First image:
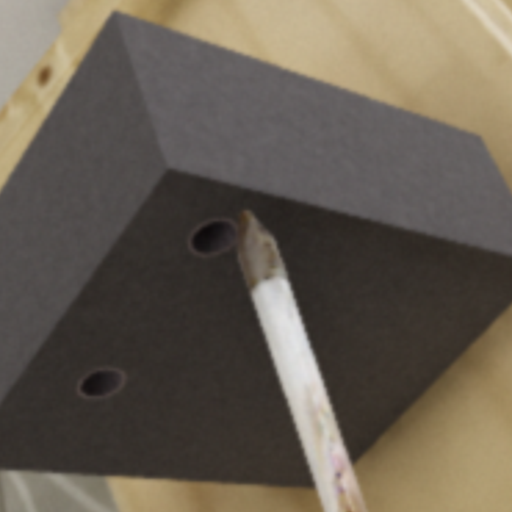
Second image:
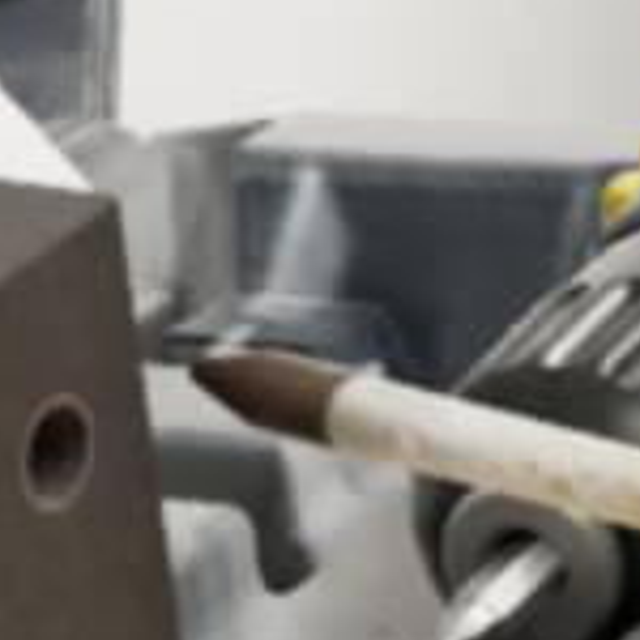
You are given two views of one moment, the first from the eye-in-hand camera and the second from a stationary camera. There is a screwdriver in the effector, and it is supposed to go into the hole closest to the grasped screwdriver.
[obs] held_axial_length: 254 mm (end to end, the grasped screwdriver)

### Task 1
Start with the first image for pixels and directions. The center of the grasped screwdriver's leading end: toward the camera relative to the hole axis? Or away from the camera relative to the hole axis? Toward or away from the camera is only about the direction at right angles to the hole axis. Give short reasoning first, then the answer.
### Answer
The first image: leading end at (244, 213), hole at (213, 237)
The second image: leading end at (194, 370), hole at (57, 452)
Let g be the gap along the axis, d the offset away from the first image's camera, and s the offset to the right in the first image
s ≈ 5.1 mm
In the first image it looks -1.8 mm out along the axis: 0.77 g + 0.64 d - 0.01 s = -1.8
In the second image it looks -6.6 mm across the axis (down is positive): 0.96 d + 0.28 s = -6.6
Solving: g = 4.7 mm, d = -8.4 mm
Answer: toward

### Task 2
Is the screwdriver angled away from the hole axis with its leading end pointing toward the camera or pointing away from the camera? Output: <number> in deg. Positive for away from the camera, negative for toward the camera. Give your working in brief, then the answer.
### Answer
Leading end at (244, 213)
30 mm back along its center line: (311, 397)
If it were straight, that would be at (310, 387)
The difference has a component of 10.1 px away from the camera
At about 4.19 px/mm, that's 10.1 / 4.19 = 2.4 mm
Its tail end leans asin(2.4 / 30) = 5° that way, so its leading end points toward the camera
Answer: -5
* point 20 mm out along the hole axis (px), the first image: (252, 345)
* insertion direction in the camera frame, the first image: [-0.36, -0.76, 0.54]
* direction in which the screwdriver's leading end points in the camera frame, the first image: [-0.36, -0.80, 0.47]
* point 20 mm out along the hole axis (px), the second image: (317, 493)
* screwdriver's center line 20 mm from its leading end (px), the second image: (445, 432)
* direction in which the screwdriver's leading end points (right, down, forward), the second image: [-0.80, -0.21, 0.56]
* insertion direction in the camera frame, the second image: [-0.83, -0.14, 0.54]
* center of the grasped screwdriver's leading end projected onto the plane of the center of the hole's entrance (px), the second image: (135, 361)
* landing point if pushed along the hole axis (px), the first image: (234, 189)

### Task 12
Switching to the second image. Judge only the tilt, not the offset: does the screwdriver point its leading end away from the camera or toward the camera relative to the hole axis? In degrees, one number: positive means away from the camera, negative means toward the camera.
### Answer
2

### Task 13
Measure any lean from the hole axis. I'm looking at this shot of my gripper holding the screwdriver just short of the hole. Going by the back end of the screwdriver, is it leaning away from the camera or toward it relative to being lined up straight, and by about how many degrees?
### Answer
Toward the camera, 2°
